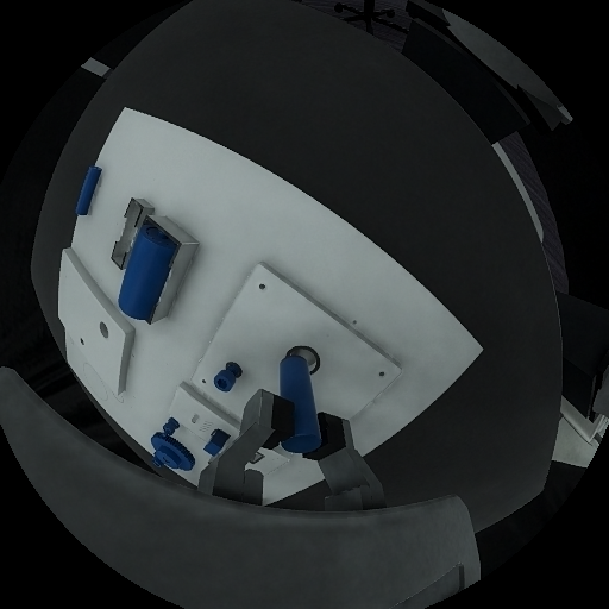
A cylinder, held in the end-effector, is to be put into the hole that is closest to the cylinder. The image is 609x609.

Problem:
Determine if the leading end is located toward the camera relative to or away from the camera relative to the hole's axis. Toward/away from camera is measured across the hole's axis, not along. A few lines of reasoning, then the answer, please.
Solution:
Leading end at (293, 365), hole at (302, 361)
Gap along the axis ≈ 14.1 mm
Pushed straight in, it lands at (298, 354)
Its miss has a component of 5.6 px toward the camera
Scale that way ≈ 1.4 px/mm
Offset = 5.6 / 1.4 = 4.0 mm
Answer: toward

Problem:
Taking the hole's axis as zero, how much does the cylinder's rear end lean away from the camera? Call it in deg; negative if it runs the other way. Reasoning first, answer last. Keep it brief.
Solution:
Leading end at (293, 365)
30 mm back along its center line: (297, 408)
If it were straight, that would be at (281, 399)
The difference has a component of 5.1 px away from the camera
At about 1.62 px/mm, that's 5.1 / 1.62 = 3.1 mm
Its rear end leans asin(3.1 / 30) = 6° that way, so its leading end points toward the camera
Answer: 6

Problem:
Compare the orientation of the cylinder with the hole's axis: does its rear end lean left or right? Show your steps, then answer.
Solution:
Leading end at (293, 365)
30 mm back along its center line: (297, 408)
If it were straight, that would be at (281, 399)
The difference has a component of 17.6 px right
At about 2.25 px/mm, that's 17.6 / 2.25 = 7.8 mm
Its rear end leans asin(7.8 / 30) = 15° that way, so its leading end points left
Answer: right

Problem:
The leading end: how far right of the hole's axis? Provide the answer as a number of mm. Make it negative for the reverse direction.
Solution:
-4.0

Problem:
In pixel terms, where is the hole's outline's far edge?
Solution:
(298, 372)

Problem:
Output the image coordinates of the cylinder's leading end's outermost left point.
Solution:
(279, 363)

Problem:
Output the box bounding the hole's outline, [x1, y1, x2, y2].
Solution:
[289, 348, 316, 373]

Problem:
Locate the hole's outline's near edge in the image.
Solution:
(306, 349)
